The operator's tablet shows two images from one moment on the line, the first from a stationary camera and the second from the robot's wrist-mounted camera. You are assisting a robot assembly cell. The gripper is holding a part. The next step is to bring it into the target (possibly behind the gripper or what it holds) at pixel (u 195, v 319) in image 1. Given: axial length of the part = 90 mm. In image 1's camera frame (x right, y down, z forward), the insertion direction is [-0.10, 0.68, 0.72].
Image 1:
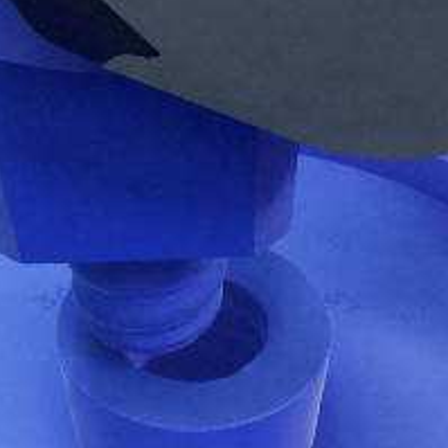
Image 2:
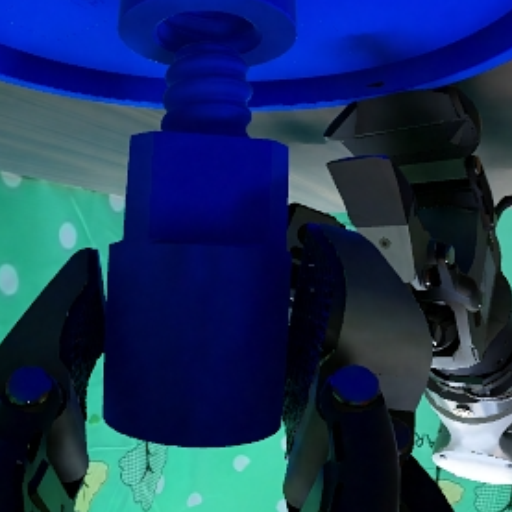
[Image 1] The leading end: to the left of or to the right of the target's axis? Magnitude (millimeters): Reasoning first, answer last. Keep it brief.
Leading end at [151, 318], target at [195, 319]
Gap along the axis ≈ 1.7 mm
Pushed straight in, it lands at [151, 326]
Its miss has a component of 44.4 px to the left
Scale that way ≈ 6.46 px/mm
Offset = 44.4 / 6.46 = 6.9 mm
Final answer: Left, 6.9 mm
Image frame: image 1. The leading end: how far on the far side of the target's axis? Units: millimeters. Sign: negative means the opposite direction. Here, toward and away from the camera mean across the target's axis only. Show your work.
Image 1: leading end at [151, 318], target at [195, 319]
Image 2: leading end at [209, 55], target at [208, 37]
Let g be the gap along the axis, d the offset away from image 1's camera, and s the offset to the right in image 1
s ≈ -6.9 mm
In image 1 it looks 0.1 mm out along the axis: 0.7 g + 0.71 d + 0.03 s = 0.1
In image 2 it looks 0.5 mm across the axis (right is positive): -0.99 d + 0.1 s = 0.5
Solving: g = 1.7 mm, d = -1.2 mm
Final answer: -1.2
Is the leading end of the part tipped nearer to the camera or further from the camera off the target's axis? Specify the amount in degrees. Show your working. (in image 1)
If it were straight, the part would be seen about 45° from end-on
It's seen about 46° from end-on
Its rear end leans 46 - 45 = 1° further from the camera, so its leading end points nearer to the camera
Final answer: Nearer, 1°
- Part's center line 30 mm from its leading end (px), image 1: [134, 145]
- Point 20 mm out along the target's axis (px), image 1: [193, 217]
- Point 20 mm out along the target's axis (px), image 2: [205, 114]
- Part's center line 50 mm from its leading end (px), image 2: [199, 252]
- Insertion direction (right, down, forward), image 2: [0.03, -1.00, 0.07]
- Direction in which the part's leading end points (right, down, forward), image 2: [0.05, -1.00, 0.07]
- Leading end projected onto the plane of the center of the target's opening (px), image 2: [209, 49]
